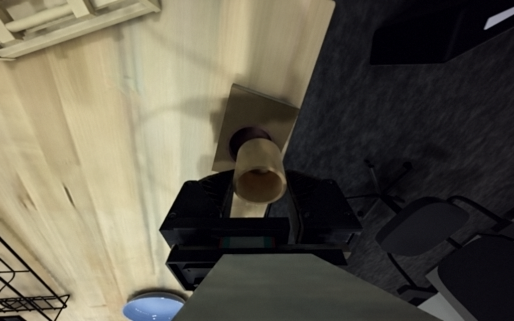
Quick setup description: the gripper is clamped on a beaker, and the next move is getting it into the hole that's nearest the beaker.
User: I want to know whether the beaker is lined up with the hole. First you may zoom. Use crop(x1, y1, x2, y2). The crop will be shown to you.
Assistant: crop(220, 110, 320, 210)
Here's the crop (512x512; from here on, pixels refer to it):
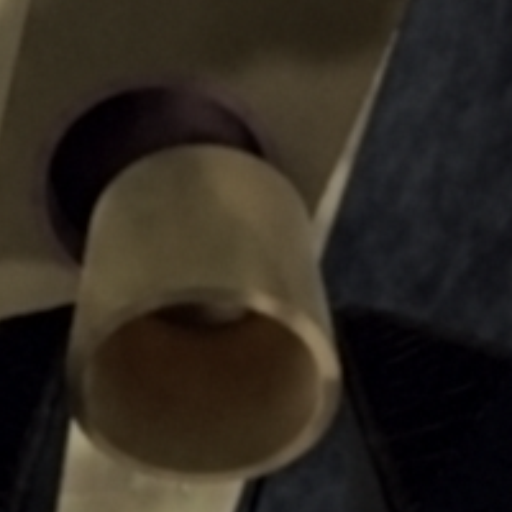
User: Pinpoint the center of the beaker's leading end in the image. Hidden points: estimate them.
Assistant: [200, 241]
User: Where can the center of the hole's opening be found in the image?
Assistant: [158, 196]
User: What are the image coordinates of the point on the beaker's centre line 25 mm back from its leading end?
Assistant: [201, 300]
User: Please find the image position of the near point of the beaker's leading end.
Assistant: [184, 144]
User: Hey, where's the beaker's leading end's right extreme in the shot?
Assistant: [310, 229]
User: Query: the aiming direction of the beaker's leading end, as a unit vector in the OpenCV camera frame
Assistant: [0.00, -0.59, 0.81]
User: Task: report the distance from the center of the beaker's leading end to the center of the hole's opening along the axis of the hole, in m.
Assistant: 0.0049 m
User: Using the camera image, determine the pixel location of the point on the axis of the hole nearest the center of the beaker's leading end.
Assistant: [159, 204]
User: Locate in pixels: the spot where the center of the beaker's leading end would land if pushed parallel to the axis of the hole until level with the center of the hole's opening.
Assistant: [198, 232]
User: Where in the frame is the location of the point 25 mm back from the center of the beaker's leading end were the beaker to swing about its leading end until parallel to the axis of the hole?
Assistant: [210, 290]
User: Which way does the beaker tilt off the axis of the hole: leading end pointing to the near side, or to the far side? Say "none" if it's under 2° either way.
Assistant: Near side
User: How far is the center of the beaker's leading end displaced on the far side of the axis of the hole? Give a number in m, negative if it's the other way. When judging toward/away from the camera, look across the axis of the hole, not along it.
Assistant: 0.0125
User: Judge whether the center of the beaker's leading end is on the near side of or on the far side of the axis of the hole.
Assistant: Far side
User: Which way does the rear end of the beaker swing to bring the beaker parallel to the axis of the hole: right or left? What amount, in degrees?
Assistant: Right, 5.6°
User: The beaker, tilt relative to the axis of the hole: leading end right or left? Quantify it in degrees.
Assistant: Right, 5.6°
